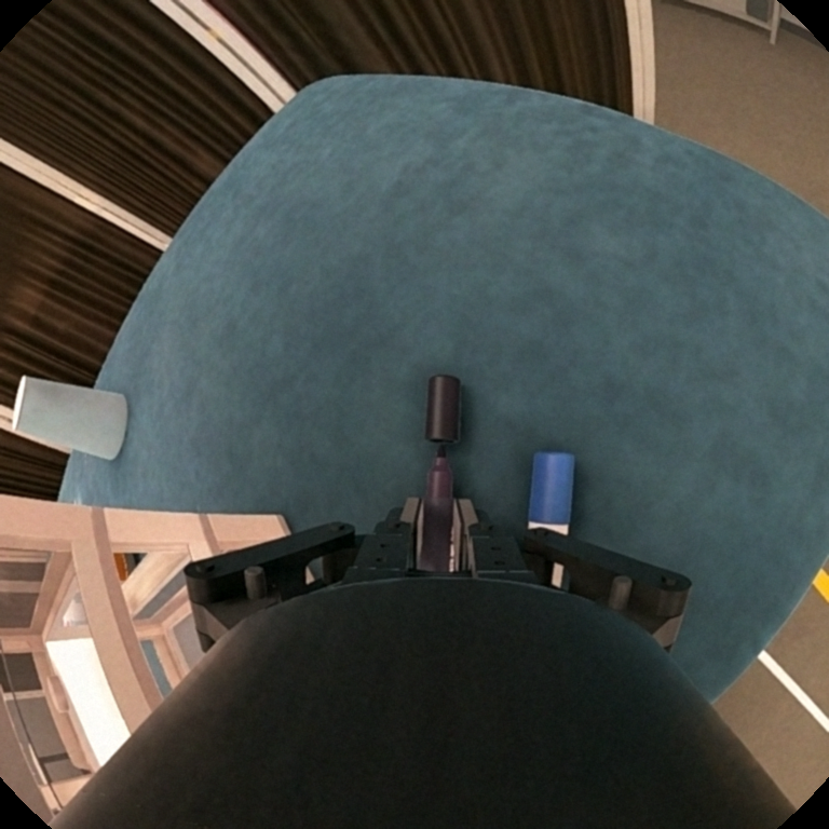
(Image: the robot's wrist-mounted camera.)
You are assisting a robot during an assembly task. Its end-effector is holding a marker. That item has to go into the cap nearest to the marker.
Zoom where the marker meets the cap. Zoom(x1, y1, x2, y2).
zoom(400, 420, 510, 530)
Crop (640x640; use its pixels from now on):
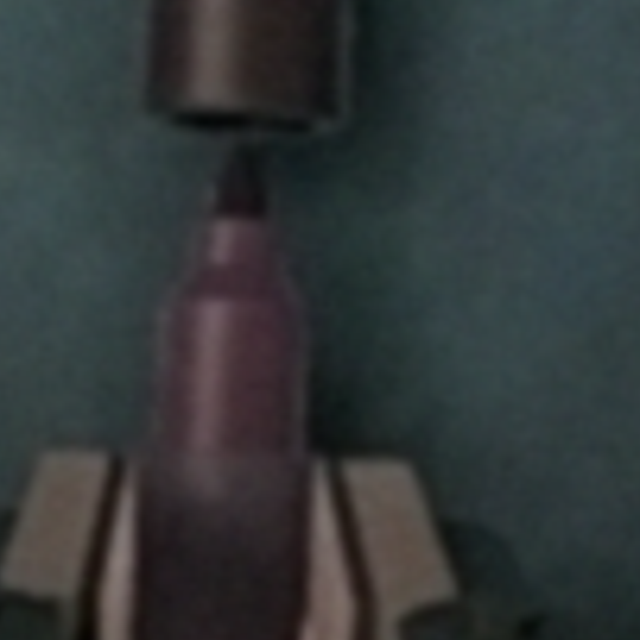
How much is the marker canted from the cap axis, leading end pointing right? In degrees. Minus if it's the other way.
-0.2
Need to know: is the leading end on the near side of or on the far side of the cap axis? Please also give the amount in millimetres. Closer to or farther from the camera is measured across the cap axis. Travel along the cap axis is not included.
Can't tell exactly from this view: somewhere between 15.0 mm to the near side and 2.0 mm to the far side. I'd look again from closer, or from another side.
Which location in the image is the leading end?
(241, 147)
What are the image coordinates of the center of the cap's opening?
(242, 123)
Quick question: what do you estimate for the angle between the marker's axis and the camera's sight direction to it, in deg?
78.7°
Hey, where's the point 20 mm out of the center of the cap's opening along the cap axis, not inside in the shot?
(230, 356)
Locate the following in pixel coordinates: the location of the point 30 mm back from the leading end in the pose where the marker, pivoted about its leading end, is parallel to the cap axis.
(222, 508)
